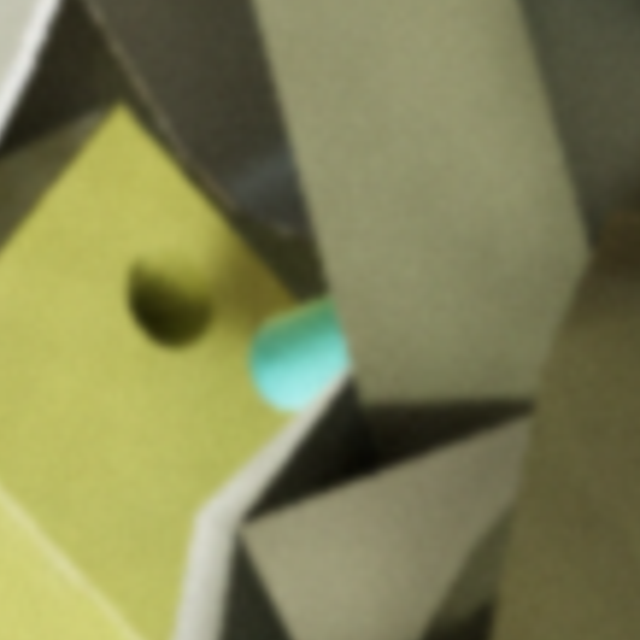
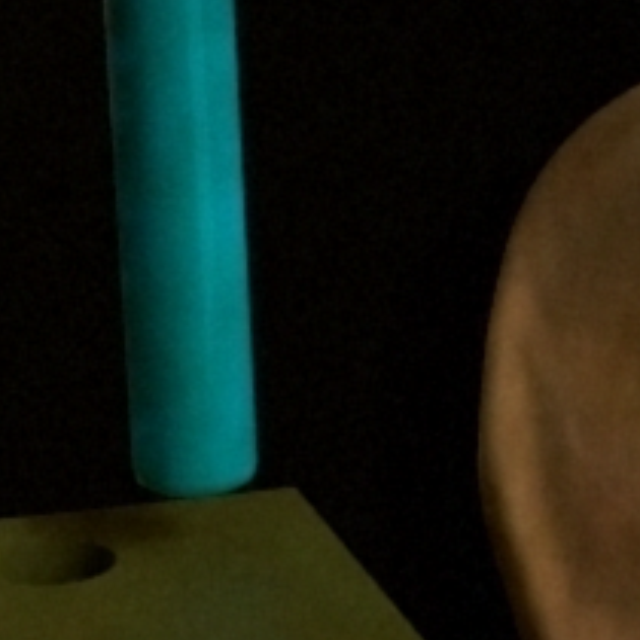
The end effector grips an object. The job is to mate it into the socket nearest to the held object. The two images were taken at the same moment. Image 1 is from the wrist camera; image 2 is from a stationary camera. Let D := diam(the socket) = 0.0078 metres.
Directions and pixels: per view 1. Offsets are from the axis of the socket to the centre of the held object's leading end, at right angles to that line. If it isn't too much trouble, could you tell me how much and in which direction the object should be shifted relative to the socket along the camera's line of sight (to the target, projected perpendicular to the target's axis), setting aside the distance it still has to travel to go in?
4.4 mm toward the camera

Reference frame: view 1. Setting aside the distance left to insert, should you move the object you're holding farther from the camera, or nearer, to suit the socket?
Nearer

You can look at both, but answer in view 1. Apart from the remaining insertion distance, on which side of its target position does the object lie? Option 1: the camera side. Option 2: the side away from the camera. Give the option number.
2

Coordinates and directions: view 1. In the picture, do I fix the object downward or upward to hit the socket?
Fix it upward in the picture.

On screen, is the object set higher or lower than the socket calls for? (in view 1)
lower
